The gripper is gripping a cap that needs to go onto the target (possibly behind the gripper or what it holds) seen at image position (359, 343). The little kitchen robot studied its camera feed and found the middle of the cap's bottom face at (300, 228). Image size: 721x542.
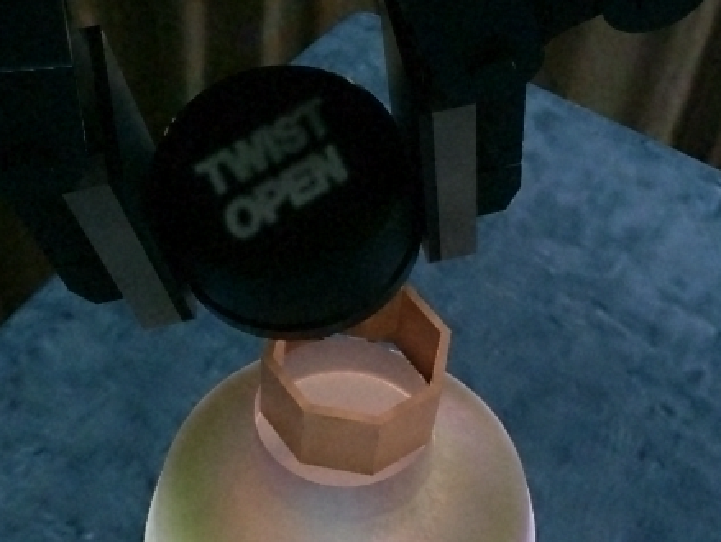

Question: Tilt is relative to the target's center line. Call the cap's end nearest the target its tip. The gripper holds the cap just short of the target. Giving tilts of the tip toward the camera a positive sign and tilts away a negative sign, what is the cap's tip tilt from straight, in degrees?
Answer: -14°
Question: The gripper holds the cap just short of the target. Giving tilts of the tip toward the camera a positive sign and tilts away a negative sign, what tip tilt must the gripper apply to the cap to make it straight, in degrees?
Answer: +14°
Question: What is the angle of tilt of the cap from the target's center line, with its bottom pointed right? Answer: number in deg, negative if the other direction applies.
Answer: +9
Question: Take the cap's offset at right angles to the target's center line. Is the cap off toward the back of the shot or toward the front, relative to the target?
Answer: Toward the back
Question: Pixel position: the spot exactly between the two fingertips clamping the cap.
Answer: (295, 211)
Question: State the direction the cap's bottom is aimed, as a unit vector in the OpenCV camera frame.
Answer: [-0.01, 0.44, 0.90]
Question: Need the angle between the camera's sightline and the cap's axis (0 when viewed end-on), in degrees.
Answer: 30
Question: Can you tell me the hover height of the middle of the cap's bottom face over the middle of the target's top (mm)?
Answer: 16.9
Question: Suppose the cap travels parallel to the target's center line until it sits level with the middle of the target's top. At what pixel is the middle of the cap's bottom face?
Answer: (295, 306)
